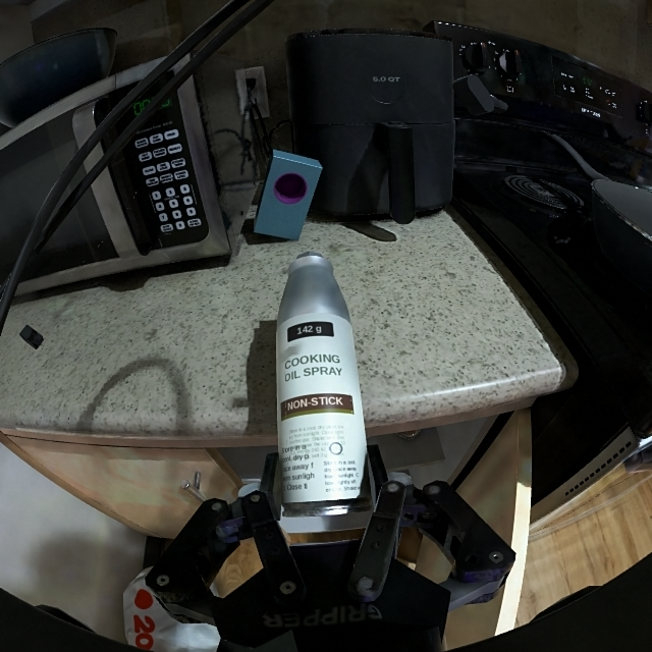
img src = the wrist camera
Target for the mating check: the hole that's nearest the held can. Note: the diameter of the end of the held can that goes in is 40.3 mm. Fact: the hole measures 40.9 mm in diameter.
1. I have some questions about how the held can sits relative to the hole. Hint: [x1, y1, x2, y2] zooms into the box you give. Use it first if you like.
[130, 80, 510, 460]
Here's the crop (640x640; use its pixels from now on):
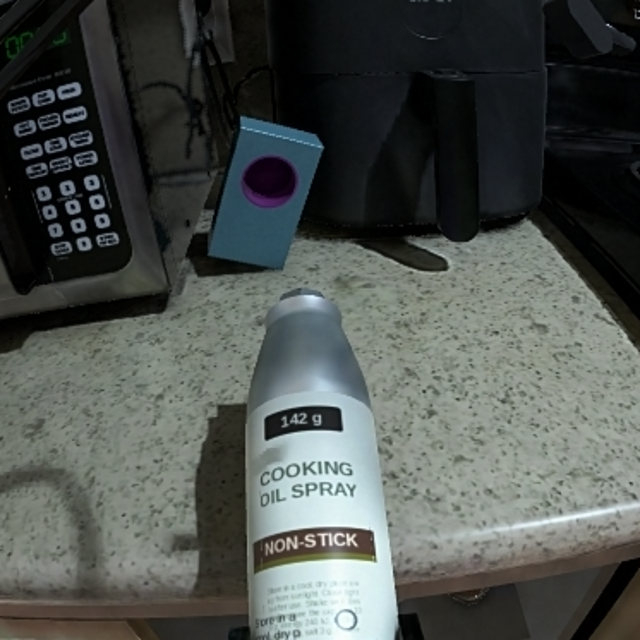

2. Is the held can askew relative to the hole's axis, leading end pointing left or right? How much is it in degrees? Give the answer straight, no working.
Right, 7°

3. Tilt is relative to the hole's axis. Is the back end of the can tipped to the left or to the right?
left

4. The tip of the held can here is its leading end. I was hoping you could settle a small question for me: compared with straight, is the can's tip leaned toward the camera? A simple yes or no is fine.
Yes

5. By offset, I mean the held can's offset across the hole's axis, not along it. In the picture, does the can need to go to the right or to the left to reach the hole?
It needs to go to the left.

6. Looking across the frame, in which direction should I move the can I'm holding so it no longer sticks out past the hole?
To the left.

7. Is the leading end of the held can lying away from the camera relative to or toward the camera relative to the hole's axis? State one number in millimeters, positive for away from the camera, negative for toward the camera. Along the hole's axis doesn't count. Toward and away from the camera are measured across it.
-2

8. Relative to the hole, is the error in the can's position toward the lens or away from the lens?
Toward the lens
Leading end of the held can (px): [302, 305]
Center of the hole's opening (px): [269, 182]
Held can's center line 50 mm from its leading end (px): [308, 392]
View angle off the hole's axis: 19°
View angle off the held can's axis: 48°
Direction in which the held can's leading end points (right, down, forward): [-0.08, -0.85, 0.52]

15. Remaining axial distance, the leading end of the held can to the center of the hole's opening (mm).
Can't tell exactly from this far: probably 178 to 224 mm. A closer look would help.
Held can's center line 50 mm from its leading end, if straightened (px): [317, 368]
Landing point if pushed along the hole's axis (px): [272, 178]
